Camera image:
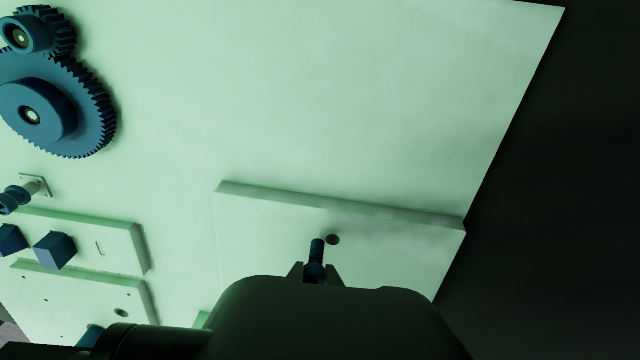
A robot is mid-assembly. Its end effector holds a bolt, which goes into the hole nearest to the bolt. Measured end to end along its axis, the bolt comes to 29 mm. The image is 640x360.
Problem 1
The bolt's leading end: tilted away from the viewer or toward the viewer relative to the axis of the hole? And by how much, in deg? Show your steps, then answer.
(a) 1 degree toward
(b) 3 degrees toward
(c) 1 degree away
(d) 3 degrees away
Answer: If it were straight, the bolt would be seen about 45° from end-on
It's seen about 48° from end-on
Its tail end leans 48 - 45 = 3° away from the viewer, so its leading end points toward the viewer
Final answer: b
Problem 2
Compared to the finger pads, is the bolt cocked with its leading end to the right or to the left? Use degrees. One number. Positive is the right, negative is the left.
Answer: 4
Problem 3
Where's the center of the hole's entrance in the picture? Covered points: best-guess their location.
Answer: (332, 239)
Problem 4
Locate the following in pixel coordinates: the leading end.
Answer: (317, 242)
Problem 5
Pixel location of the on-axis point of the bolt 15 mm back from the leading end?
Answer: (315, 261)
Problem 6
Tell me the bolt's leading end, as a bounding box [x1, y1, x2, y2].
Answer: [311, 237, 324, 246]
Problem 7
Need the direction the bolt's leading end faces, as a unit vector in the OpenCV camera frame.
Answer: [0.10, -0.58, 0.81]
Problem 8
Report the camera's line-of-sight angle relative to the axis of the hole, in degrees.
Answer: 44
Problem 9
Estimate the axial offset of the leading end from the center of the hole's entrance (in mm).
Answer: 4.0
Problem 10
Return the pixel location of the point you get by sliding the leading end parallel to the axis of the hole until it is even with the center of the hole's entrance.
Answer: (318, 237)
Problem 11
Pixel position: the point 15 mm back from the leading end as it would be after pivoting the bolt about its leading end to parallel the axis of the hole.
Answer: (314, 261)
